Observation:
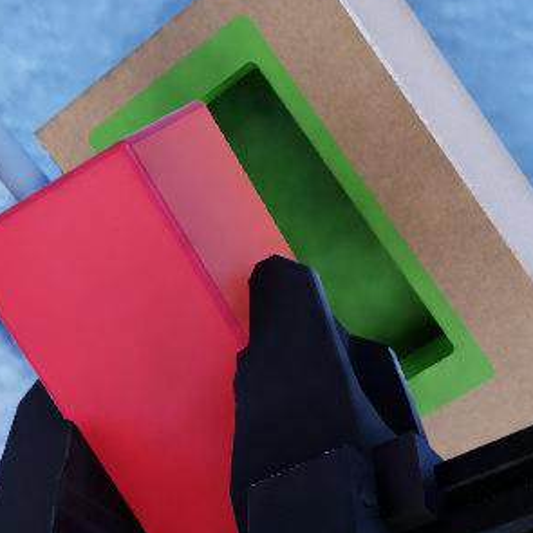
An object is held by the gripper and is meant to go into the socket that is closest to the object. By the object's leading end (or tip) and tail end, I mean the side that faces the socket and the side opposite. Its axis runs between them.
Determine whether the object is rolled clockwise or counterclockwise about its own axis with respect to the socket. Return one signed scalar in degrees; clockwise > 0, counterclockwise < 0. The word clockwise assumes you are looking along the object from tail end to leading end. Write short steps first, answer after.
Across its leading end, its midline runs from [123, 144] to [324, 476]
Matched to the socket, that would run from [108, 154] to [340, 468]
So it's rolled about 6° clockwise
Answer: 6
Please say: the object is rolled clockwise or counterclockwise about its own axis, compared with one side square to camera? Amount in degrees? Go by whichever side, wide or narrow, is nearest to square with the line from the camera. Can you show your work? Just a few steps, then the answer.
Across its leading end, its midline runs from [123, 144] to [324, 476]
Square to the camera, that would run from [80, 182] to [371, 446]
So it's rolled about 18° clockwise
Answer: 18° clockwise
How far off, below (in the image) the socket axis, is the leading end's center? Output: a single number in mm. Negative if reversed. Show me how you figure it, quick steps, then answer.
Leading end at [226, 315], socket at [287, 253]
Gap along the axis ≈ 29.7 mm
Pushed straight in, it lands at [280, 261]
Its miss has a component of 8.7 px down in the image
Scale that way ≈ 5.47 px/mm
Offset = 8.7 / 5.47 = 1.6 mm
Answer: 1.6
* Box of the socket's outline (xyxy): [123, 58, 457, 431]
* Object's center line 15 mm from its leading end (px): [194, 350]
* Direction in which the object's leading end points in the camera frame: [0.27, -0.34, 0.90]
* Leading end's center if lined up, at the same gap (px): [234, 306]
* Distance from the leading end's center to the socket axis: 2.1 mm
